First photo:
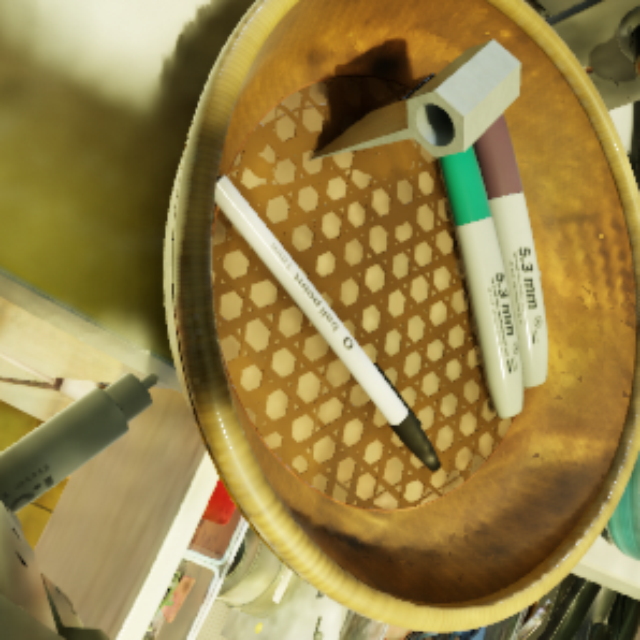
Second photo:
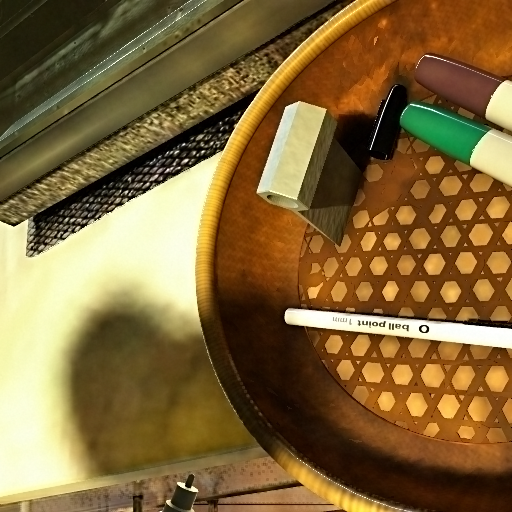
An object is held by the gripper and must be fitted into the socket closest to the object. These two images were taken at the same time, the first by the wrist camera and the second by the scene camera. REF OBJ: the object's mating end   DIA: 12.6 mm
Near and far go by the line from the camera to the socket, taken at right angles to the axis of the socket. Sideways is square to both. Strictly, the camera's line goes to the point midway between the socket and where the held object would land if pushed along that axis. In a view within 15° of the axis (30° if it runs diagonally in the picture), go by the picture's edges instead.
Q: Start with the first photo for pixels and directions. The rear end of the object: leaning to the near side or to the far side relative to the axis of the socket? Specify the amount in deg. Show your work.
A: If it were straight, the object would be seen about 71° from end-on
It's seen about 69° from end-on
Its rear end leans 71 - 69 = 2° to the near side, so its leading end points to the far side
Answer: 2° to the near side

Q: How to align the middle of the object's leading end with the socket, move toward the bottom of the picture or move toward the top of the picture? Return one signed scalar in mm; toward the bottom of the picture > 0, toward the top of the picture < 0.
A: -3.5

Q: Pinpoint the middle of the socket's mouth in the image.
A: (435, 125)

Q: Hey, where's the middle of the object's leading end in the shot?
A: (157, 375)

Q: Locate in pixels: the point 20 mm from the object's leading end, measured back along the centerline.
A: (86, 426)

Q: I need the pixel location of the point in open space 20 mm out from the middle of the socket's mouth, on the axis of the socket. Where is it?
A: (401, 155)

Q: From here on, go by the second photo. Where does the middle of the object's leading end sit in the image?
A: (192, 474)

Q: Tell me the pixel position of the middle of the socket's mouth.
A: (282, 201)

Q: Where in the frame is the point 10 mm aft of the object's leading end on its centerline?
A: (183, 498)

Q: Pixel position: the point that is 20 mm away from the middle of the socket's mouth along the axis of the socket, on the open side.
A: (268, 244)

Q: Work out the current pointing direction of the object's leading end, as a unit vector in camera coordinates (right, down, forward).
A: [0.36, -0.92, 0.15]

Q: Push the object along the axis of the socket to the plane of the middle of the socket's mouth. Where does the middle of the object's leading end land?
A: (284, 199)

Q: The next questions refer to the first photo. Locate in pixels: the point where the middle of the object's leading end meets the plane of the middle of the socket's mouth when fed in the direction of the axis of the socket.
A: (445, 130)
